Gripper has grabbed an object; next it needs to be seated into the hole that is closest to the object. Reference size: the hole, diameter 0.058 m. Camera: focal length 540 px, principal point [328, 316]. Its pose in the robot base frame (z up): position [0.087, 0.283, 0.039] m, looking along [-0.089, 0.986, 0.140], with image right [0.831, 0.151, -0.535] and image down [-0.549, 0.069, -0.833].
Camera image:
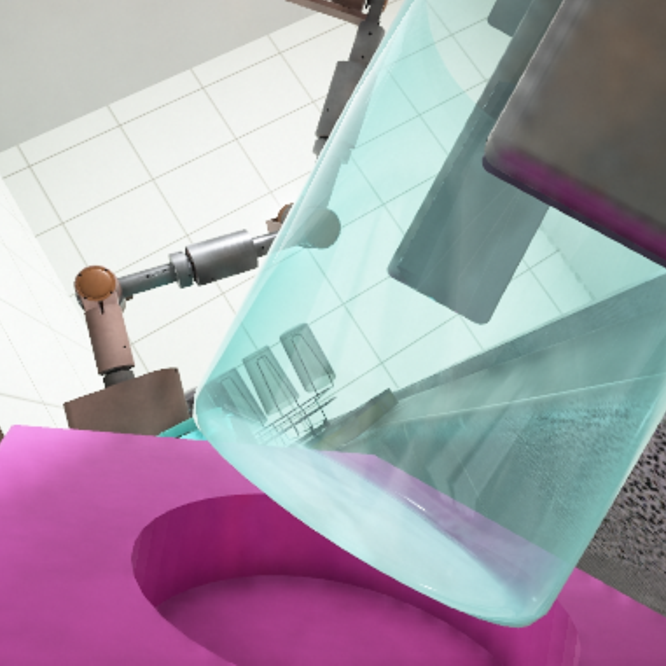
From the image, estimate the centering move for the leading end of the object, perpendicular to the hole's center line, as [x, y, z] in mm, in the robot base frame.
[0.7, 3.2, -0.7]

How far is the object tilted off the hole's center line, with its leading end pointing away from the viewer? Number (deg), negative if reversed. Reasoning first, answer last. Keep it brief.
If it were straight, the object would be seen about 74° from end-on
It's seen about 79° from end-on
Its tail end leans 79 - 74 = 5° away from the viewer, so its leading end points toward the viewer
Answer: -5

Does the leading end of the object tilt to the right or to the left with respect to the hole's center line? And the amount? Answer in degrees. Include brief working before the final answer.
Leading end at [353, 502]
30 mm back along its center line: [460, 308]
If it were straight, that would be at [391, 282]
The difference has a component of 73.7 px to the right
At about 7.4 px/mm, that's 73.7 / 7.4 = 10.0 mm
Its tail end leans asin(10.0 / 30) = 19° that way, so its leading end points to the left
Answer: 19° left

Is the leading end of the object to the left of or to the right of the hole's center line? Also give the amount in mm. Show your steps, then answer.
Leading end at [353, 502], hole at [351, 564]
Gap along the axis ≈ 9.2 mm
Pushed straight in, it lands at [341, 571]
Its miss has a component of 8.3 px to the left
Scale that way ≈ 7.43 px/mm
Offset = 8.3 / 7.43 = 1.1 mm
Answer: 1.1 mm left

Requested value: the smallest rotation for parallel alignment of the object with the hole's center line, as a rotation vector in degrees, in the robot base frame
[4, -19, -4]

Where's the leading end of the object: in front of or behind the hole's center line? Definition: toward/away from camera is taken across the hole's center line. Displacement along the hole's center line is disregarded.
In front

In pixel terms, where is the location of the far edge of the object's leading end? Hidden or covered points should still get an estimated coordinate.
[355, 473]

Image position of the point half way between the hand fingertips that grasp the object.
[487, 271]

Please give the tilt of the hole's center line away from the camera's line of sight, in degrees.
69

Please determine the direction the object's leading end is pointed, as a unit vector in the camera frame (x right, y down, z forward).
[-0.50, 0.86, -0.08]

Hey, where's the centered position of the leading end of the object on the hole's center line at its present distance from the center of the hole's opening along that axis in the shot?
[362, 497]
